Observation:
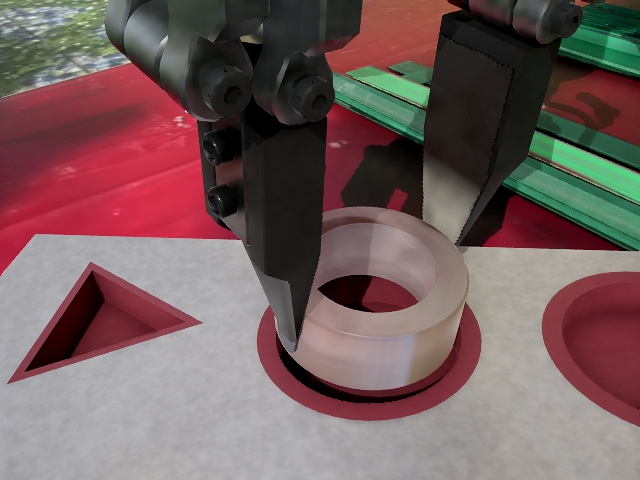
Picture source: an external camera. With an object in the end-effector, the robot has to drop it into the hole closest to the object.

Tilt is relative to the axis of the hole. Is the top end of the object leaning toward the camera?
Yes

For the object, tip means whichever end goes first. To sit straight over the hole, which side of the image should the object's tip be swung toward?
Right

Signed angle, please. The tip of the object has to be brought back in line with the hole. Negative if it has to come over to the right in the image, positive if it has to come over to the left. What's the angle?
-5.4°

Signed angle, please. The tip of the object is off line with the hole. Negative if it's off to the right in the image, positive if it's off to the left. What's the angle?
5.4°
